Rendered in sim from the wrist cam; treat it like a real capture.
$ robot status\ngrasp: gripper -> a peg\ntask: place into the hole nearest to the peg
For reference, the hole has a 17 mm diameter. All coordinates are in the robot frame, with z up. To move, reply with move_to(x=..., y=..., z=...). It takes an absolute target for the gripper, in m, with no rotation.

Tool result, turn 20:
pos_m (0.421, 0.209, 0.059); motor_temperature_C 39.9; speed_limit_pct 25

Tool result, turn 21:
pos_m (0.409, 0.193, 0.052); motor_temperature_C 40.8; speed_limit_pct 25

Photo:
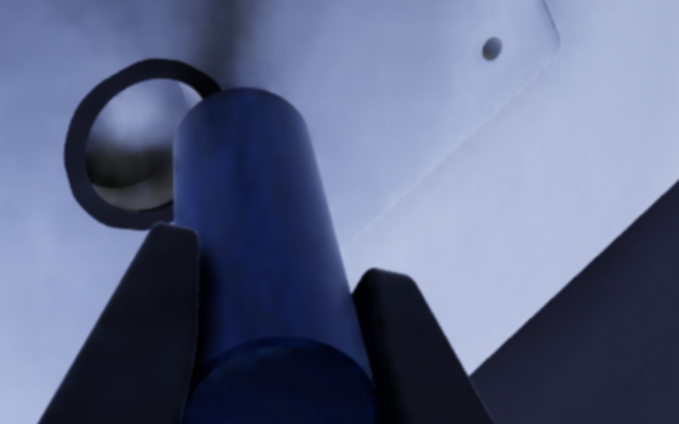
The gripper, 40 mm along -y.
move_to(x=0.409, y=0.153, z=0.052)

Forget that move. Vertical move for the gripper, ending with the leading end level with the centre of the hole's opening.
move_to(x=0.409, y=0.193, z=0.043)

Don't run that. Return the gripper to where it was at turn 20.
move_to(x=0.421, y=0.209, z=0.059)
